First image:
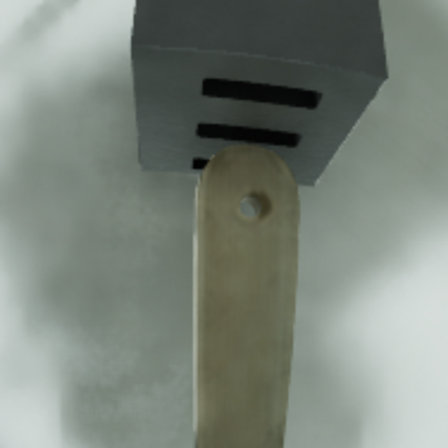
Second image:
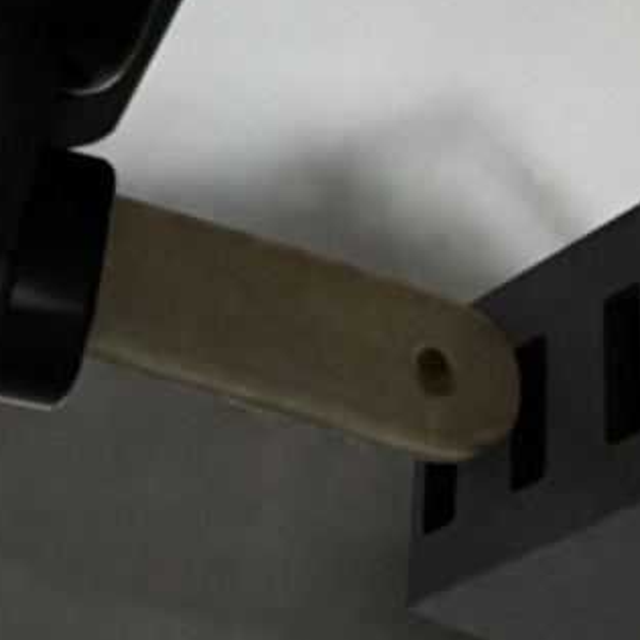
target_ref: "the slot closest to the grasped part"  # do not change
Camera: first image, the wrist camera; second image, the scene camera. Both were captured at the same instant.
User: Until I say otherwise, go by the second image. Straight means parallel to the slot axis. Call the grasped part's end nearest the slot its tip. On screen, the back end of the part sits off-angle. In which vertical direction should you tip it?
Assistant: Up

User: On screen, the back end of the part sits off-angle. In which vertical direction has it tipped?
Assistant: Down

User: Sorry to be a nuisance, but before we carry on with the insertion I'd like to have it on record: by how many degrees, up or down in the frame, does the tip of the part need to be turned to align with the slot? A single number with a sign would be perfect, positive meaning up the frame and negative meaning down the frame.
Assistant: -9°

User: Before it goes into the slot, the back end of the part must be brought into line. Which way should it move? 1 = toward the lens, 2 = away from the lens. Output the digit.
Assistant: 1

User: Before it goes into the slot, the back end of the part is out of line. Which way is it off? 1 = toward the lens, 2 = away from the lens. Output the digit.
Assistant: 2

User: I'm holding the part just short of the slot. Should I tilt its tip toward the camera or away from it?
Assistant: Away from the camera.

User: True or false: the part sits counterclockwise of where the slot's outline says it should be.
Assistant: False.
